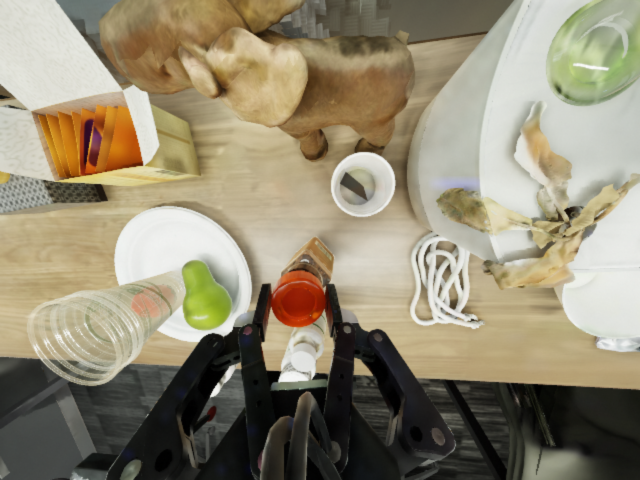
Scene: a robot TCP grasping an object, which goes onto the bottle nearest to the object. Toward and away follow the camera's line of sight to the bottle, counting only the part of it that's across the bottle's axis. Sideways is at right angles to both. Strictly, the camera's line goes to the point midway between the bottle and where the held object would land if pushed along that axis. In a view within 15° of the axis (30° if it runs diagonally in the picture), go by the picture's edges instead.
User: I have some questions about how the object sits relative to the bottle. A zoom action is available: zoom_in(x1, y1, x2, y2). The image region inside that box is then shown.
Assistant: zoom_in(260, 230, 360, 330)
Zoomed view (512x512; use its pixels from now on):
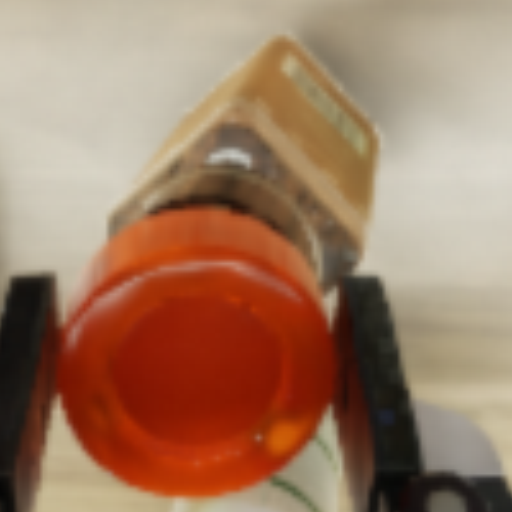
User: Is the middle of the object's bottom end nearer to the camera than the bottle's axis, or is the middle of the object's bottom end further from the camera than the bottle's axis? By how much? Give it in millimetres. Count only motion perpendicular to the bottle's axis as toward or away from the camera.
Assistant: 0.7 mm further
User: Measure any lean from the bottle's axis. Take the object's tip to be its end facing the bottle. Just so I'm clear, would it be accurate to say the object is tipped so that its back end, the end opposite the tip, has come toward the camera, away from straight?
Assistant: Yes
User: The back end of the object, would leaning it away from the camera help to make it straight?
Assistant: Yes
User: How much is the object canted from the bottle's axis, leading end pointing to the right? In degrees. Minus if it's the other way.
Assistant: -12
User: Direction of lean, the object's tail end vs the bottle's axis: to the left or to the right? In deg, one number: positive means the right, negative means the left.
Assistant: 12
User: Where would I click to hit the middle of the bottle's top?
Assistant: (210,291)
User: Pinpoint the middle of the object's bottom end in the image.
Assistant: (197,330)
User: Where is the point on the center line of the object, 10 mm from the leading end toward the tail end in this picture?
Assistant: (198,360)
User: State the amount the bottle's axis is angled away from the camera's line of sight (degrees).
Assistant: 29
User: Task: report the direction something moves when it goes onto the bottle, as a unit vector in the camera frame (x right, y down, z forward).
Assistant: [0.10, -0.23, 0.97]
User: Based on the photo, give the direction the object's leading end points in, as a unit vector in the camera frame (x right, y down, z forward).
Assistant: [-0.13, -0.21, 0.97]
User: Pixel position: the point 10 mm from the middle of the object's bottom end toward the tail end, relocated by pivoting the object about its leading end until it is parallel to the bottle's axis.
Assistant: (184,362)
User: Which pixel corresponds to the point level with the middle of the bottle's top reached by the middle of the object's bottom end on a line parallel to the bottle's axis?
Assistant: (212,295)
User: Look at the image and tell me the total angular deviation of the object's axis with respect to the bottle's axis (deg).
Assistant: 13
